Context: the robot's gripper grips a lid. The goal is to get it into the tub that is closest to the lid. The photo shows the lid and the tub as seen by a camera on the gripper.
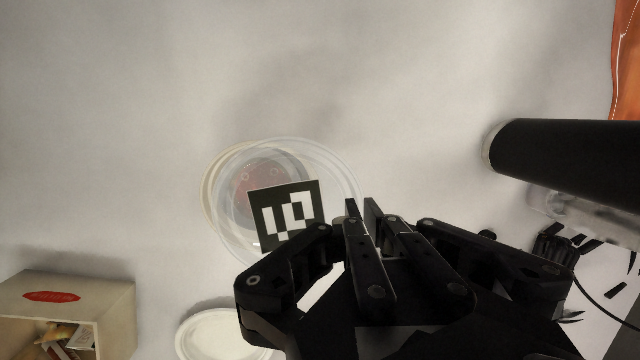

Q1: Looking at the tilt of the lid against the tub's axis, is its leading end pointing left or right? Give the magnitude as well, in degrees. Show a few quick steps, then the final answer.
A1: Leading end at [290, 210]
10 mm back along its center line: [288, 216]
If it were straight, that would be at [289, 216]
The difference has a component of 0.9 px left
At about 1.3 px/mm, that's 0.9 / 1.3 = 0.7 mm
Its tail end leans asin(0.7 / 10) = 4° that way, so its leading end points right
Answer: right, 4°
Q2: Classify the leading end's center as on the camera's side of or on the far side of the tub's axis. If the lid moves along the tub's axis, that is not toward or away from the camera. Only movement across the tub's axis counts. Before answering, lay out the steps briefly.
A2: Leading end at [290, 210], tub at [262, 201]
Gap along the axis ≈ 29.8 mm
Pushed straight in, it lands at [291, 196]
Its miss has a component of 11.3 px towards the camera
Scale that way ≈ 0.97 px/mm
Offset = 11.3 / 0.97 = 11.6 mm
Answer: camera's side
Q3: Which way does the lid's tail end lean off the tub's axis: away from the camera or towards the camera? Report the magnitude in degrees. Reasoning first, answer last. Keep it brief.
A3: If it were straight, the lid would be seen about 26° from end-on
It's seen about 25° from end-on
Its tail end leans 26 - 25 = 1° towards the camera, so its leading end points away from the camera
Answer: towards, 1°
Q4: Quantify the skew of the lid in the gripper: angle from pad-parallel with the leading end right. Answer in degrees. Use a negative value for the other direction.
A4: -1
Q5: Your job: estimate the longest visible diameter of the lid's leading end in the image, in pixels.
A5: 128 px
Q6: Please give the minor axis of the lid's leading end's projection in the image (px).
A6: 117 px
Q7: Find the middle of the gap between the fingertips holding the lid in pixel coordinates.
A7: [358, 209]
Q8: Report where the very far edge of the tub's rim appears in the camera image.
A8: [251, 249]
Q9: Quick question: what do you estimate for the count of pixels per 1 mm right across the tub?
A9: 1.1
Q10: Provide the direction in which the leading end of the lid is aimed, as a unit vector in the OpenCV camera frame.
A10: [-0.03, -0.27, 0.96]
